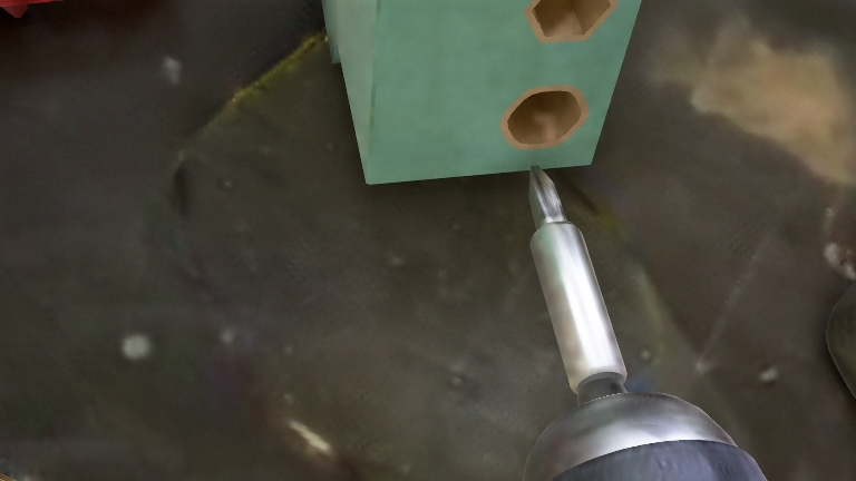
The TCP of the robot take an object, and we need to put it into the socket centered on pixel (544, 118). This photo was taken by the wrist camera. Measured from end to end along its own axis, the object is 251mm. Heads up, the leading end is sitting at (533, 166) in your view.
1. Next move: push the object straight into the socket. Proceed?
No. Tilt the object's back end 4° farther from the camera, pivoting on its leading end. Move the object 4.9 mm right and 9.4 mm closer to the camera. Then guide it straight in.

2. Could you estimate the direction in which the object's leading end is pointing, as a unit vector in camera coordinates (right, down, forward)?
[-0.16, -0.75, 0.64]

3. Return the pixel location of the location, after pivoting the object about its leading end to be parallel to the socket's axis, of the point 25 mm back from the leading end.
(569, 270)

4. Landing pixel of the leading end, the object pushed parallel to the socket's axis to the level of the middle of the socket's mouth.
(530, 157)
